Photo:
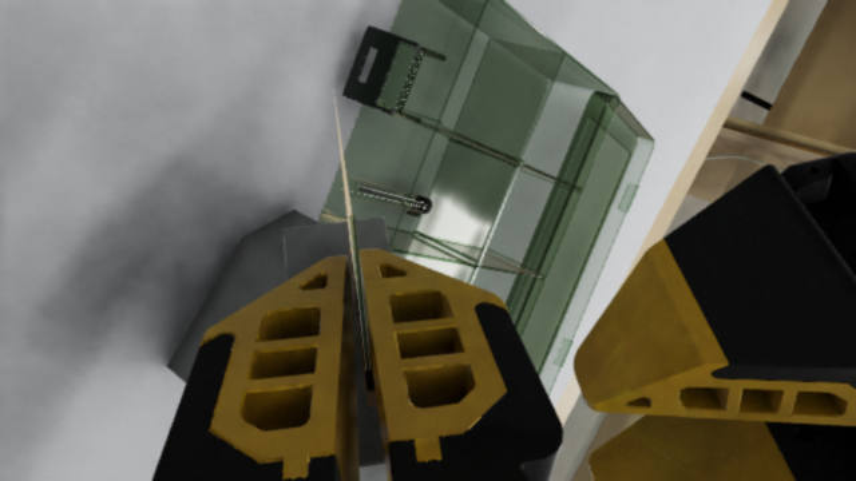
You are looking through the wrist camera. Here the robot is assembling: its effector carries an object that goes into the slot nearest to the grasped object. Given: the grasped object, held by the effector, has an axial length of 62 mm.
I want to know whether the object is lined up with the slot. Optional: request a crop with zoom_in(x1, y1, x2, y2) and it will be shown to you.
zoom_in(140, 110, 500, 470)
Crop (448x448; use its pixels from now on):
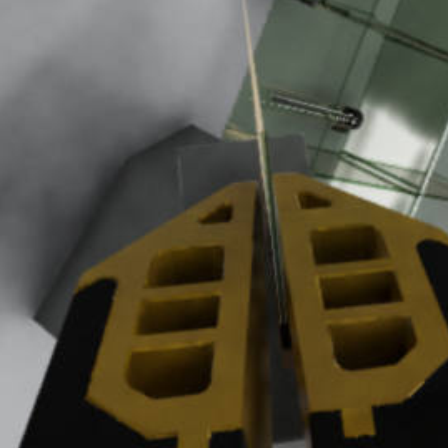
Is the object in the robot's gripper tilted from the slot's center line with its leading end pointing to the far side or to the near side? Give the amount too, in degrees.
near side, 11.3°
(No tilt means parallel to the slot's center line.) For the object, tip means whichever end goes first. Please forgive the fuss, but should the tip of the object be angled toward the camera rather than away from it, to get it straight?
No
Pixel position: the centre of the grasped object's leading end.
[273, 247]
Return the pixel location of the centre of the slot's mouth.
[277, 260]
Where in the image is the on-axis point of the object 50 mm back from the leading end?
[257, 88]
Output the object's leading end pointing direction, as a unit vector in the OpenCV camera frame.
[-0.02, 0.62, 0.78]
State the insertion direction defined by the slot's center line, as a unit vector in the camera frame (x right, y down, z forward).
[-0.04, 0.46, 0.89]
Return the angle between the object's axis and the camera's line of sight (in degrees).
33.4°
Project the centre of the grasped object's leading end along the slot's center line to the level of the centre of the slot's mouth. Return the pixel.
[275, 260]
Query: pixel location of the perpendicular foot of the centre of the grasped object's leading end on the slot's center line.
[276, 246]
